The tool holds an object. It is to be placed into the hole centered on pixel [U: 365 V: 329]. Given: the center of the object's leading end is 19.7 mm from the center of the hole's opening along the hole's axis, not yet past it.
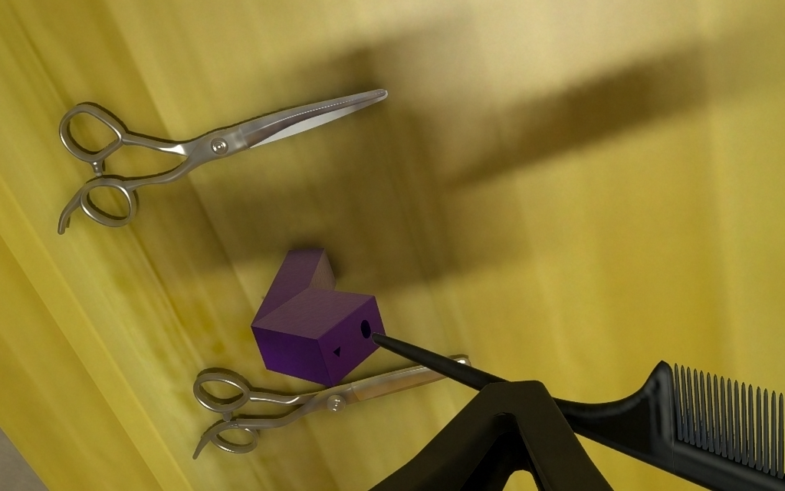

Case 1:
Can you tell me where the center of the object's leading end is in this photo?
[372, 337]
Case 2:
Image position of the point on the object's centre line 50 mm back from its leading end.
[489, 384]
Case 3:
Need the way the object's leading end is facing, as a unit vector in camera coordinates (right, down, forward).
[-0.65, -0.14, 0.75]
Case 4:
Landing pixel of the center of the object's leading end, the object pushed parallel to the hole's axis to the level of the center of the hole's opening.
[331, 329]
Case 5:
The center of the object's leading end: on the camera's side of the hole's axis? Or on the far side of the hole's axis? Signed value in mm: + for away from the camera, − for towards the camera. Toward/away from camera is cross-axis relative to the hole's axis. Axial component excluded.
-17.6
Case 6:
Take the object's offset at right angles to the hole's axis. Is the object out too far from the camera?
No
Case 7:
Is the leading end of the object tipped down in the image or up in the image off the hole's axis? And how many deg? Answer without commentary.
up, 7.4°
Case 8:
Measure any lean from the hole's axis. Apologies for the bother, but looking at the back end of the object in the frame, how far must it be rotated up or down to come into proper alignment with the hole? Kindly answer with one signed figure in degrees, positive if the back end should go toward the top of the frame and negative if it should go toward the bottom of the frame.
+7.4°
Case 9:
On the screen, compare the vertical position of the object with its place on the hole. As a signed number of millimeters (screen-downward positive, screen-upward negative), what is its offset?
+2.3 mm
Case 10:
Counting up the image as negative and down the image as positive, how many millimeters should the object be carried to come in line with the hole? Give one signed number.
-2.3 mm
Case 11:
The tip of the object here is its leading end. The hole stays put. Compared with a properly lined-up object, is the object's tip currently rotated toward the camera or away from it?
The tip is rotated 7.1° away from the camera.
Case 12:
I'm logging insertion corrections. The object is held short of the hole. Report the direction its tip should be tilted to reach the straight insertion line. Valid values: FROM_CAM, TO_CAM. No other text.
TO_CAM
